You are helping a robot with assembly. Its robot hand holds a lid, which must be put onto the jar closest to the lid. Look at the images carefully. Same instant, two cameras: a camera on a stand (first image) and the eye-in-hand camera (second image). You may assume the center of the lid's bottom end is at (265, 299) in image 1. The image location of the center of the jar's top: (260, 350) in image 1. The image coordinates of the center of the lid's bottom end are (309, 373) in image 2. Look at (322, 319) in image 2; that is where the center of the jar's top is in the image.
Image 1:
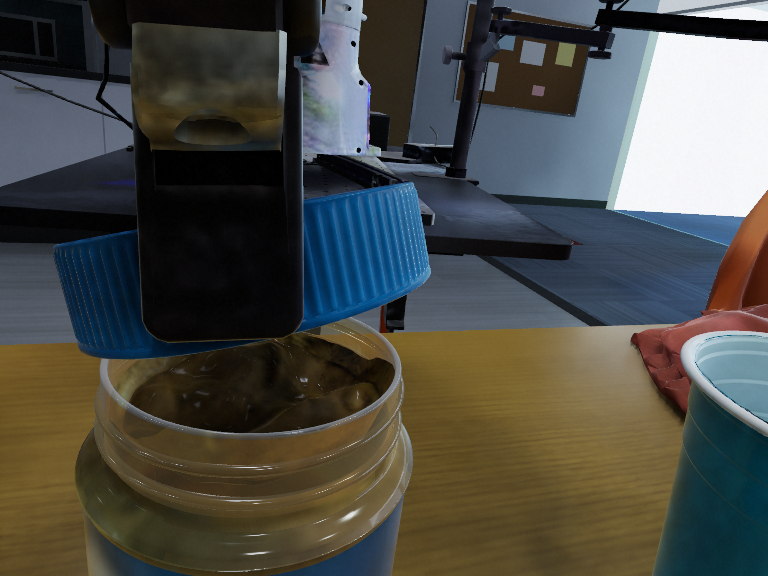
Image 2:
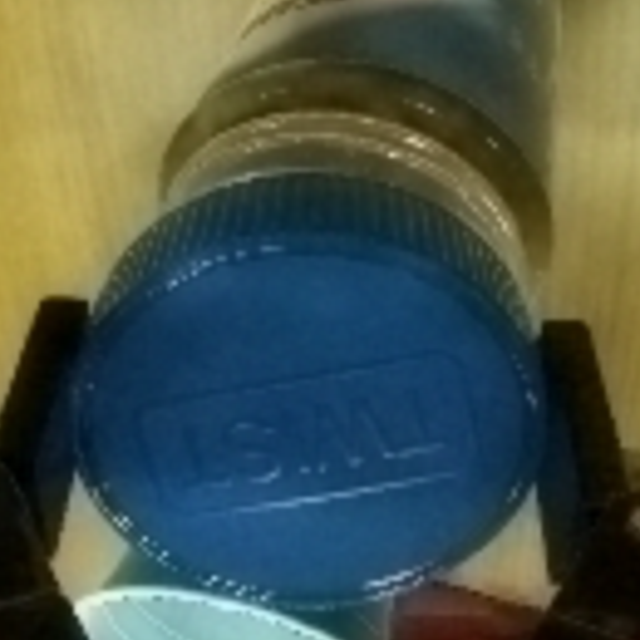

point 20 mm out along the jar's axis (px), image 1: (264, 265)
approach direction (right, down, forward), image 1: [-0.12, 0.94, 0.33]
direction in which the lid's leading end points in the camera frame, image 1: [0.17, 0.97, 0.19]
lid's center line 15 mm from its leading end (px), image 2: (306, 427)
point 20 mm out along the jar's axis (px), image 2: (294, 405)
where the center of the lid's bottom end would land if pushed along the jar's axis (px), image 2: (325, 322)
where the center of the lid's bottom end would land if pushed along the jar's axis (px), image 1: (263, 349)

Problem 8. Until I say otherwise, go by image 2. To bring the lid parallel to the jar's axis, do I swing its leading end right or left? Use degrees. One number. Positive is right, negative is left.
+8

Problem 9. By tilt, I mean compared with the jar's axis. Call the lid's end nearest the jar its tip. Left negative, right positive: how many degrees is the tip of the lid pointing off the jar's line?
-8°

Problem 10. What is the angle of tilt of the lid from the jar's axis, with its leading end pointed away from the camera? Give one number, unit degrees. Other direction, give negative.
+16

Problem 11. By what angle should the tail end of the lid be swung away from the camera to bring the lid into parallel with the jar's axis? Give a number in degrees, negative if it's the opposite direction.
+16
